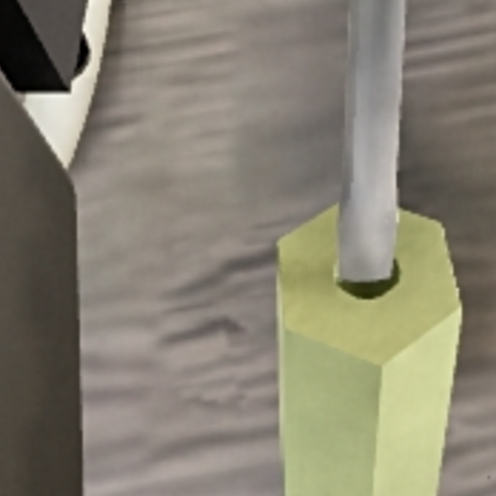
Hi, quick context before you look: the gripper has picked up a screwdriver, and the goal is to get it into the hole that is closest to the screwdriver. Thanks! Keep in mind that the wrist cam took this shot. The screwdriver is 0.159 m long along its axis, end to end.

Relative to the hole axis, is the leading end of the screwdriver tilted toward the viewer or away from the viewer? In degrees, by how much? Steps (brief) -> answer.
Leading end at [364, 278]
20 mm back along its center line: [373, 109]
If it were straight, that would be at [371, 150]
The difference has a component of 48.5 px away from the viewer
At about 7.6 px/mm, that's 48.5 / 7.6 = 6.4 mm
Its tail end leans asin(6.4 / 20) = 19° that way, so its leading end points toward the viewer
Final answer: toward, 19 degrees
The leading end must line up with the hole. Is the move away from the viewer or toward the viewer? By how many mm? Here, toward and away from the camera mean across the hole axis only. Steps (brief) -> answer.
Leading end at [364, 278], hole at [367, 272]
Gap along the axis ≈ 1.2 mm
Pushed straight in, it lands at [364, 285]
Its miss has a component of 13.0 px toward the viewer
Scale that way ≈ 8.14 px/mm
Offset = 13.0 / 8.14 = 1.6 mm
Final answer: away, 1.6 mm
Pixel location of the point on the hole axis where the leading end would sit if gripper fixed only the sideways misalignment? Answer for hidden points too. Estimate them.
[367, 265]
